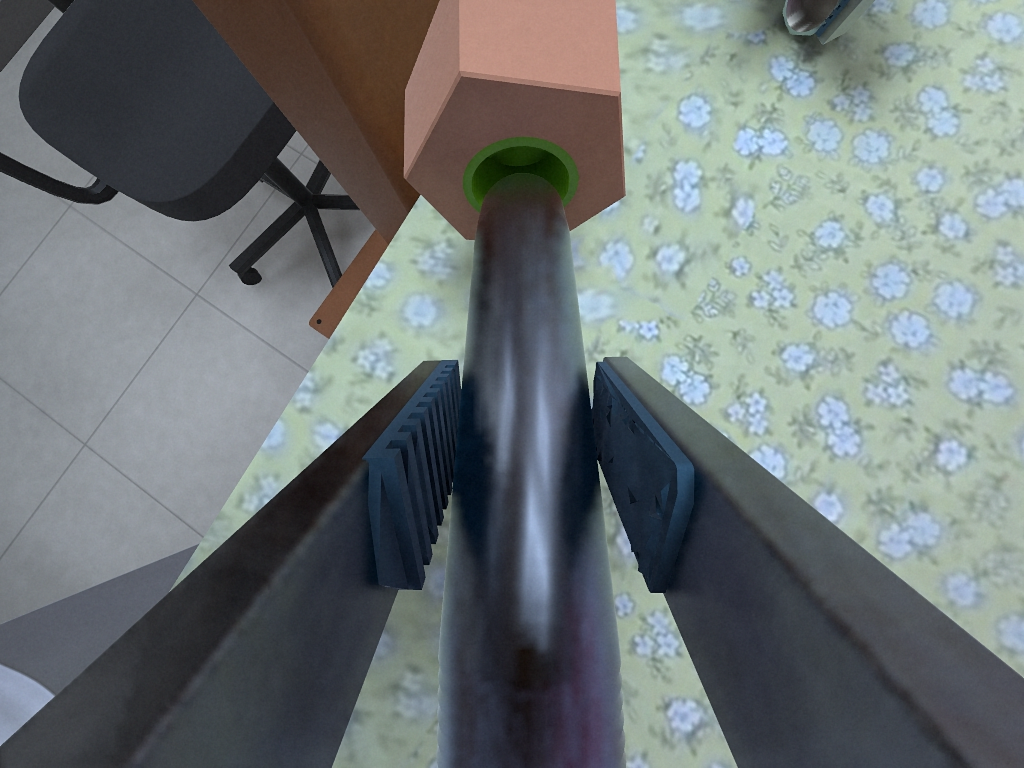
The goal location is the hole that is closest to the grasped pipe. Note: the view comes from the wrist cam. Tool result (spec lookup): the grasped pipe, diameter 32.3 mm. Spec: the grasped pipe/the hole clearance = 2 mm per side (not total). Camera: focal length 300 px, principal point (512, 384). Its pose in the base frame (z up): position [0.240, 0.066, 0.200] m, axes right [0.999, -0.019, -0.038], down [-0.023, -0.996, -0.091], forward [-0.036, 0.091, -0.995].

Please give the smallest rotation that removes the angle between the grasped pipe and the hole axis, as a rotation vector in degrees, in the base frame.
[21, 0, 1]
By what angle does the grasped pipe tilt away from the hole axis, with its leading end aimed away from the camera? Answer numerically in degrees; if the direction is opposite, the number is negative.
21
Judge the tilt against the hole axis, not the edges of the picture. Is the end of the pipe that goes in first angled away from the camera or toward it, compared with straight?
away
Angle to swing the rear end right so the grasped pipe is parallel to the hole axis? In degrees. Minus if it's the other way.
0
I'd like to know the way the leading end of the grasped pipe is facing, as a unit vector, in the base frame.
[0.01, 0.93, -0.36]
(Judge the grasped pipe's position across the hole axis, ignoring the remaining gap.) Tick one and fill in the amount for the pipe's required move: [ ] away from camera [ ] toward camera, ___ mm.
Away from camera, 1.9 mm
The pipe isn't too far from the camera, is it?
No, it isn't.
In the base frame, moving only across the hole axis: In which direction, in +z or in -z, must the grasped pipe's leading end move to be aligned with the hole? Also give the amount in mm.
-z, 1.9 mm
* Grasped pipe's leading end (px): (521, 213)
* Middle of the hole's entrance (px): (520, 188)
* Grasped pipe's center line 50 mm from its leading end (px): (523, 324)
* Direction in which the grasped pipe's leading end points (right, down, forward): [0.00, -0.90, 0.44]
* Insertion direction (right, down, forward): [-0.02, -1.00, 0.09]
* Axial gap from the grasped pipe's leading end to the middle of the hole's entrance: 11.3 mm
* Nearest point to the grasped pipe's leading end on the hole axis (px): (521, 217)
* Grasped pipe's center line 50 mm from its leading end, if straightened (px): (525, 348)
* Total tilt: 21 degrees
